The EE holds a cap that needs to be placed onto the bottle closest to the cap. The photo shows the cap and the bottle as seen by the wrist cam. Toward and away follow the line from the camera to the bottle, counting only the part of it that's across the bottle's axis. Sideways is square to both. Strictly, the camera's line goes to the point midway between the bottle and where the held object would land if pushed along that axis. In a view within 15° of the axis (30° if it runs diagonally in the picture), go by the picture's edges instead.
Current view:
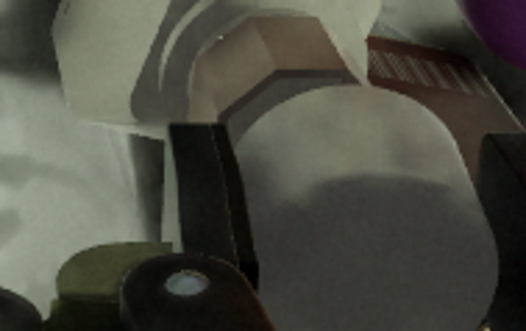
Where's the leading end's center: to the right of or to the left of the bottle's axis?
Right
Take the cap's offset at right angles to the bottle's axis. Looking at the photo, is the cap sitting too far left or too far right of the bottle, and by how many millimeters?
Too far right, 2.5 mm
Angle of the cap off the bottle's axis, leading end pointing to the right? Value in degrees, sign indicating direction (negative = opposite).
6
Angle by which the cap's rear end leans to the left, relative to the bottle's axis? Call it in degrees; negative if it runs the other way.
6
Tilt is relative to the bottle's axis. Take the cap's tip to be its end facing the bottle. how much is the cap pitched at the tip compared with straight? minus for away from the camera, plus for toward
-6°
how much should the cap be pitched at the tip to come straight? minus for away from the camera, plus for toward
+6°
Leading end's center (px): (342,191)
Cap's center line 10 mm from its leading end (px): (356,240)
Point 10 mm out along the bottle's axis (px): (321,192)
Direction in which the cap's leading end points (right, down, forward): [-0.03, -0.37, 0.93]
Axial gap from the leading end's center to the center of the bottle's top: 1.09 cm
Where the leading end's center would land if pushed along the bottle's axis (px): (317,141)
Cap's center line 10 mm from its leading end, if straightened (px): (368,242)
